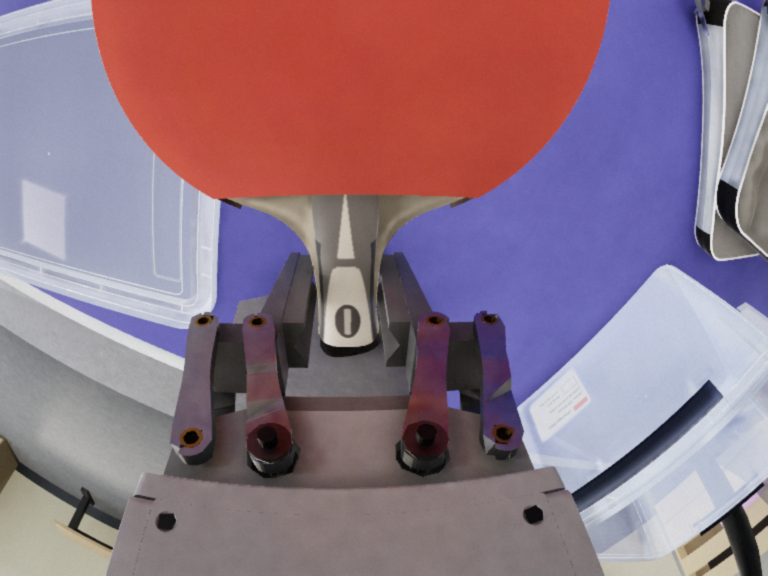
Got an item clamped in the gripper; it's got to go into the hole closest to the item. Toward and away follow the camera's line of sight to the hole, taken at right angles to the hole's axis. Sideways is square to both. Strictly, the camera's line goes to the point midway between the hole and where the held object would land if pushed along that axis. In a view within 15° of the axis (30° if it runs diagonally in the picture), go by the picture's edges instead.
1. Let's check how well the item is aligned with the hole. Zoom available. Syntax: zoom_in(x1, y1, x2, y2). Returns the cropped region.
zoom_in(180, 160, 440, 420)
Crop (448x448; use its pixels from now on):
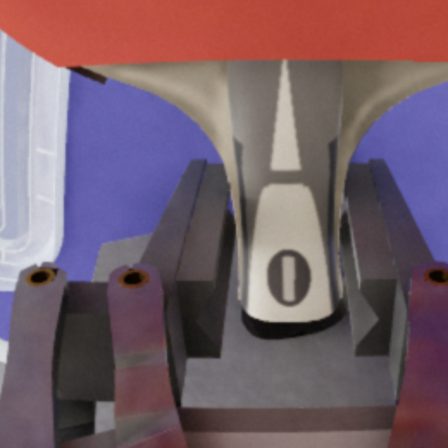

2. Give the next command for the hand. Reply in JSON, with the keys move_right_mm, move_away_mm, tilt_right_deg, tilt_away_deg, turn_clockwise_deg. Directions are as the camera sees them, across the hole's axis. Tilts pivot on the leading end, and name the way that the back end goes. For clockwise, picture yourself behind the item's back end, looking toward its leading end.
{"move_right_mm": 0.1, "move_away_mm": 0.0, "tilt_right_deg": -12, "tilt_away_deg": 12, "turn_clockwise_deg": 0}

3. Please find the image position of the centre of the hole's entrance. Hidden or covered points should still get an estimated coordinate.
(295, 303)

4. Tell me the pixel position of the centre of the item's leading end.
(290, 292)

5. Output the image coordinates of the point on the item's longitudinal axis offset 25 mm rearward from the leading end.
(288, 248)

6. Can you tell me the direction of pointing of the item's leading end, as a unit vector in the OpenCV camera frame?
[-0.06, 0.62, 0.78]

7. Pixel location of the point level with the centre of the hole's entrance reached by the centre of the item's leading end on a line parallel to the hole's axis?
(295, 303)

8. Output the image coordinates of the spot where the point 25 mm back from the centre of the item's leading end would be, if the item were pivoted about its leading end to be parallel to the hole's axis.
(267, 242)

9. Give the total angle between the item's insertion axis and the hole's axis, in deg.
16.8
